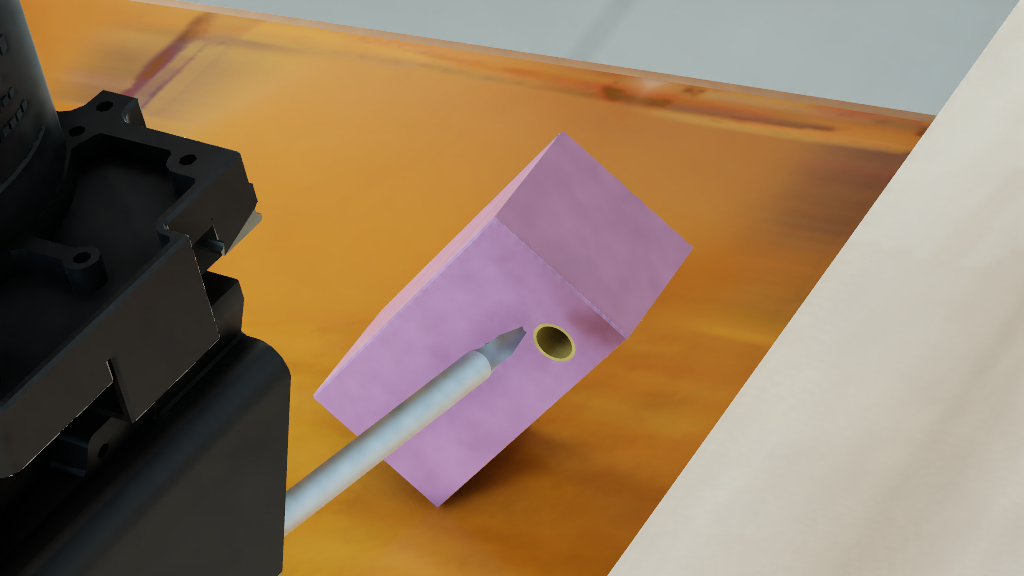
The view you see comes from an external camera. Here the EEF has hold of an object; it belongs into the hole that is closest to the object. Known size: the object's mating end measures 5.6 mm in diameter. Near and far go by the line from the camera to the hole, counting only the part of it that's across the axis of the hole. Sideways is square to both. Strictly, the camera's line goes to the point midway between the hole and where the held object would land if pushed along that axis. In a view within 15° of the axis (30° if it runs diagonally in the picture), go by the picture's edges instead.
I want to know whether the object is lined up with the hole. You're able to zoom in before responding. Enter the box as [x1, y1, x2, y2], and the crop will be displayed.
[360, 200, 620, 460]
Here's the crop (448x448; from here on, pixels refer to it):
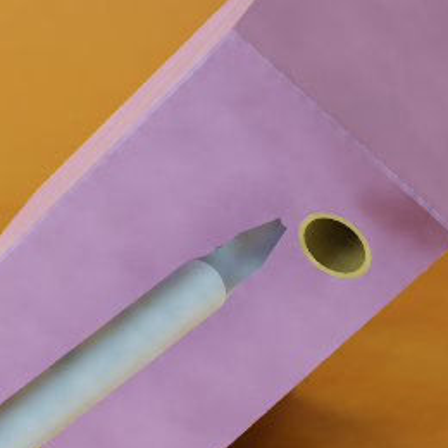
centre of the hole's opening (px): (334, 245)
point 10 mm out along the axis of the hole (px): (290, 304)
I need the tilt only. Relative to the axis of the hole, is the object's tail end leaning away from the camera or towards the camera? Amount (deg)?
towards, 1.2 degrees
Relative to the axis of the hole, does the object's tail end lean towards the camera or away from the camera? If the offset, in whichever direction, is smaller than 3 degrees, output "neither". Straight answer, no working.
neither
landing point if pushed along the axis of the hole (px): (315, 178)
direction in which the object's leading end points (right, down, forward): [0.58, -0.44, 0.68]
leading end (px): (279, 225)
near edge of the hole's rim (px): (348, 226)
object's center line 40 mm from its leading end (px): (35, 413)
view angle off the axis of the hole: 47.3 degrees
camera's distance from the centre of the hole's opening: 67.8 cm
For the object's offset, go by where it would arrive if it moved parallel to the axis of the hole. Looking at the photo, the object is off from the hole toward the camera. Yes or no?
Yes
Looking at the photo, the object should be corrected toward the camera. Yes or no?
No
